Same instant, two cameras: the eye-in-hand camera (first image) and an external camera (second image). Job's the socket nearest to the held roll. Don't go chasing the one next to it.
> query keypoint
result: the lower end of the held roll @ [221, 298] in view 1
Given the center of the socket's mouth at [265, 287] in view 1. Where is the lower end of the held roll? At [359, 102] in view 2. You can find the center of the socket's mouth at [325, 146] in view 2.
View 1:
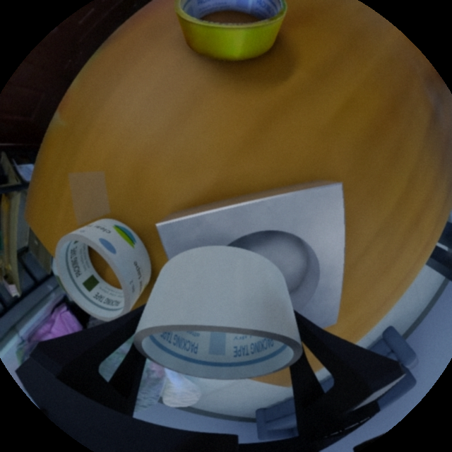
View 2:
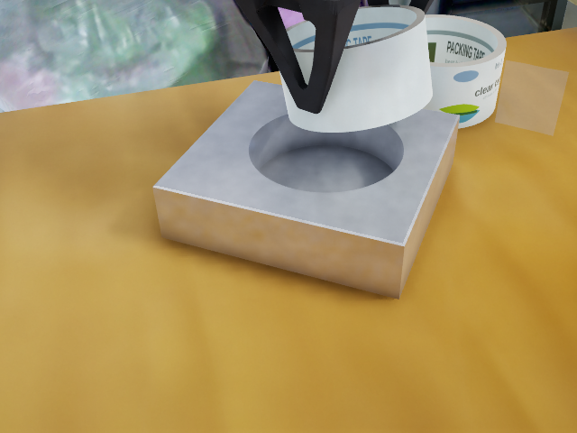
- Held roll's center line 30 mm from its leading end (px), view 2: [351, 53]
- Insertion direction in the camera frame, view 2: [0.03, 0.78, 0.62]
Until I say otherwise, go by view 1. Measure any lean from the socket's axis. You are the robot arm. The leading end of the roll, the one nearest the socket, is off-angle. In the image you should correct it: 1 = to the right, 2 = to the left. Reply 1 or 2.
2
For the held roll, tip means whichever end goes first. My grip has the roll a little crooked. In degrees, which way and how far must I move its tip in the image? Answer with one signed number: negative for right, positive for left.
4°
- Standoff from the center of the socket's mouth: 14.6 mm
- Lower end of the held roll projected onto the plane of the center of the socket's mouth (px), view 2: [358, 123]
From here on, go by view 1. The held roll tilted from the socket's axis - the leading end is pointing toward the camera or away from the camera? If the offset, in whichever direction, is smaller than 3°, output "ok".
Toward
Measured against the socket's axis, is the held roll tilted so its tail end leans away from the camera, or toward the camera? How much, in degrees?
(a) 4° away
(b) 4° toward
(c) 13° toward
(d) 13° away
d
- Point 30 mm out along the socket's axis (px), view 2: [326, 100]
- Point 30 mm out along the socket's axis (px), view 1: [274, 315]
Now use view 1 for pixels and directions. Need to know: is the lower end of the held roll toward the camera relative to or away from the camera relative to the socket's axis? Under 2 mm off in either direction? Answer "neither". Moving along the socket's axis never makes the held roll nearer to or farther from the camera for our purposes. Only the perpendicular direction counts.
Toward
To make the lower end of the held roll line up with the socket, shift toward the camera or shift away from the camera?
Away
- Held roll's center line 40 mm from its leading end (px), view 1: [217, 355]
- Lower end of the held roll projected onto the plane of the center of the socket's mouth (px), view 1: [221, 285]
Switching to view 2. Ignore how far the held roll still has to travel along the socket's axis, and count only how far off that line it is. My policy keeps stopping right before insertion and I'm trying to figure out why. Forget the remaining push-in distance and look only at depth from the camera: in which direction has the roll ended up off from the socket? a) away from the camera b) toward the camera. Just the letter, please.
a
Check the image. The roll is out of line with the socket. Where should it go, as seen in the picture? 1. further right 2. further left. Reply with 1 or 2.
2
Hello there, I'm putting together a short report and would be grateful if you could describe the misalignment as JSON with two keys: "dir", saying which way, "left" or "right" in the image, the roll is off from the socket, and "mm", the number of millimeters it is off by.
{"dir": "right", "mm": 18.8}
